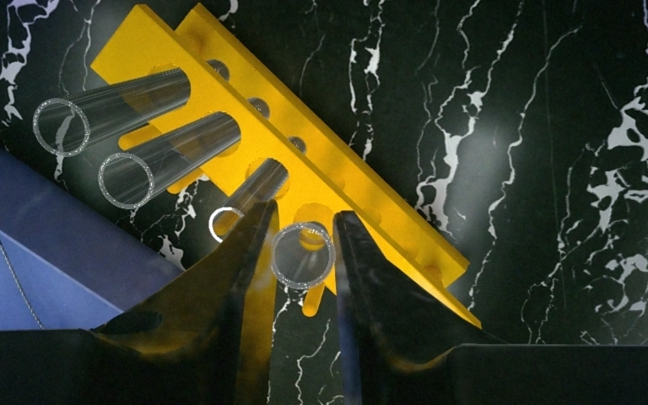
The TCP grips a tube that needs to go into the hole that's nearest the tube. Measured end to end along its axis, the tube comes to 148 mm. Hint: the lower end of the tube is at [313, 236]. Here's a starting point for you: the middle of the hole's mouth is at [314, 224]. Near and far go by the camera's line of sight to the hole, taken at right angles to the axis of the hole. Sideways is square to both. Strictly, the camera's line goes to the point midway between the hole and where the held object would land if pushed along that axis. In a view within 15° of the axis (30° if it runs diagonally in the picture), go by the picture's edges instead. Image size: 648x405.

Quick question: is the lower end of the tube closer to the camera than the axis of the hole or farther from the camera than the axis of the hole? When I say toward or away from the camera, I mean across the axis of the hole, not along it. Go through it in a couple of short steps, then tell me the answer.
Leading end at [313, 236], hole at [314, 224]
Gap along the axis ≈ 3.5 mm
Pushed straight in, it lands at [314, 234]
Its miss has a component of 9.3 px farther from the camera
Scale that way ≈ 1.88 px/mm
Offset = 9.3 / 1.88 = 4.9 mm
So: Farther

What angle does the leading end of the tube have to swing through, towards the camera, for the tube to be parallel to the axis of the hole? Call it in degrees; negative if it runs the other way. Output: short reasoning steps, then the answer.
If it were straight, the tube would be seen about 22° from end-on
It's seen about 2° from end-on
Its back end leans 22 - 2 = 20° closer to the camera, so its leading end points farther from the camera
So: 20
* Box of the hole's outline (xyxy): [292, 202, 337, 245]
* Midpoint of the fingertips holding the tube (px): [304, 202]
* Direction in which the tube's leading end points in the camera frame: [0.00, 0.03, 1.00]
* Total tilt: 20°
